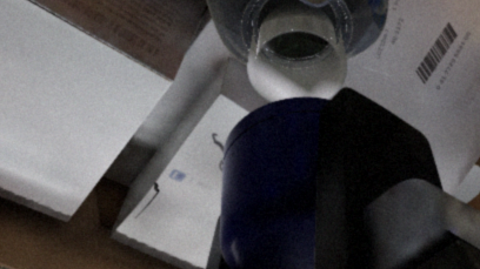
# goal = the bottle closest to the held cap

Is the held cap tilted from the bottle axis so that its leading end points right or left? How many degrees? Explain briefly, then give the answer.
Leading end at (298,151)
20 mm back along its center line: (309,241)
If it were straight, that would be at (299,236)
The difference has a component of 9.7 px right
At about 5.93 px/mm, that's 9.7 / 5.93 = 1.6 mm
Its tail end leans asin(1.6 / 20) = 5° that way, so its leading end points left
Answer: Left, 5°
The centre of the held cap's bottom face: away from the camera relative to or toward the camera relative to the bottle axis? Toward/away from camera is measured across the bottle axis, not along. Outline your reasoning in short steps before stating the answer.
Leading end at (298,151), bottle at (297,69)
Gap along the axis ≈ 24.9 mm
Pushed straight on, it lands at (298,82)
Its miss has a component of 13.2 px away from the camera
Scale that way ≈ 3.27 px/mm
Offset = 13.2 / 3.27 = 4.0 mm
Answer: Away
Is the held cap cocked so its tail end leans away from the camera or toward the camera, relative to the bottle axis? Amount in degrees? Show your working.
If it were straight, the held cap would be seen about 43° from end-on
It's seen about 49° from end-on
Its tail end leans 49 - 43 = 6° away from the camera, so its leading end points toward the camera
Answer: Away, 6°
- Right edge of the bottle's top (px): (347,69)
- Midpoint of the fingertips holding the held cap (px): (321,174)
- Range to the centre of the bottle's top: 11.1 cm
